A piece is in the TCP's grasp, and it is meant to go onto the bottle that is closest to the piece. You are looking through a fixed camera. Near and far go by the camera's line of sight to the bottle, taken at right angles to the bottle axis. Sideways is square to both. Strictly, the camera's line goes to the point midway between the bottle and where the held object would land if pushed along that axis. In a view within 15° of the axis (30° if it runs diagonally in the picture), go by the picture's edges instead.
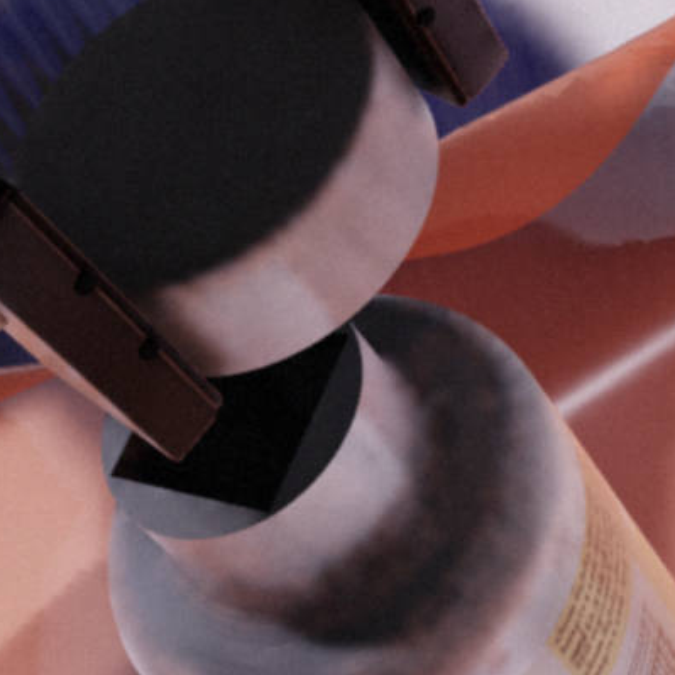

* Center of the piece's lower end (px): (257, 205)
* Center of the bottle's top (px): (229, 404)
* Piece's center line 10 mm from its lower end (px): (208, 146)
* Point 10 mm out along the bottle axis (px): (183, 355)
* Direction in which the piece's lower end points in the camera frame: [0.42, 0.57, 0.71]
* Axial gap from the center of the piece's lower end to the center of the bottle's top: 18 mm
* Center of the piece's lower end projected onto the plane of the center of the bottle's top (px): (334, 302)

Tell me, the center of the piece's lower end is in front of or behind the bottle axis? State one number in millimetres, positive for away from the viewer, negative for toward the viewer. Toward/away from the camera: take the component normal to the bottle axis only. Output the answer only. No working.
+1

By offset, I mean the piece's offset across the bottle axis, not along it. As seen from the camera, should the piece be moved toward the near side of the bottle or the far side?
near

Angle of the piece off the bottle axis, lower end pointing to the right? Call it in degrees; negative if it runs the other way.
+1

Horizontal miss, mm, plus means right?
15 mm

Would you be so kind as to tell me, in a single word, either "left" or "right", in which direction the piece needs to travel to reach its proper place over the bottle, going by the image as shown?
left
